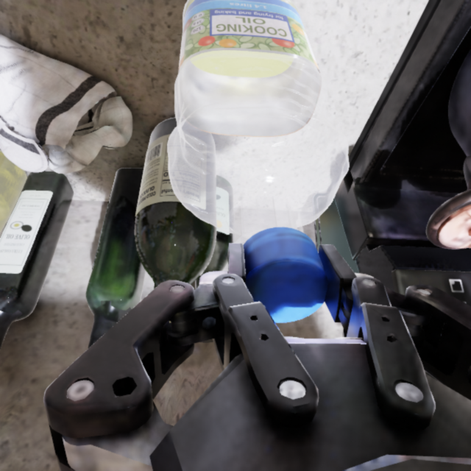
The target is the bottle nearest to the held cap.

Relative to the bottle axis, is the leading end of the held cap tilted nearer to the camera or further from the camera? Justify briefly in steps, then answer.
If it were straight, the held cap would be seen about 59° from end-on
It's seen about 40° from end-on
Its back end leans 59 - 40 = 19° nearer to the camera, so its leading end points further from the camera
Final answer: further
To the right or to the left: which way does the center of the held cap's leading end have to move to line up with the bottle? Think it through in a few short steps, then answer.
Leading end at (277, 258), bottle at (265, 248)
Gap along the axis ≈ 7.2 mm
Pushed straight on, it lands at (275, 247)
Its miss has a component of 10.1 px to the right
Scale that way ≈ 1.85 px/mm
Offset = 10.1 / 1.85 = 5.5 mm
Final answer: left
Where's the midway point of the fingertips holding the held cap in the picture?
(278, 261)
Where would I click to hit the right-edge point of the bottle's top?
(299, 244)
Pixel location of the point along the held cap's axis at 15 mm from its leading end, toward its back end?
(280, 277)
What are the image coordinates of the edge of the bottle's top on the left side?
(232, 251)
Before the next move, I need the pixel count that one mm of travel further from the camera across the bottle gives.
1.0
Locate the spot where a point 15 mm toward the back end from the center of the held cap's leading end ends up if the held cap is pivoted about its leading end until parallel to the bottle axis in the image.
(280, 283)
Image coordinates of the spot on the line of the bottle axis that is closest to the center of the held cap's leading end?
(267, 259)
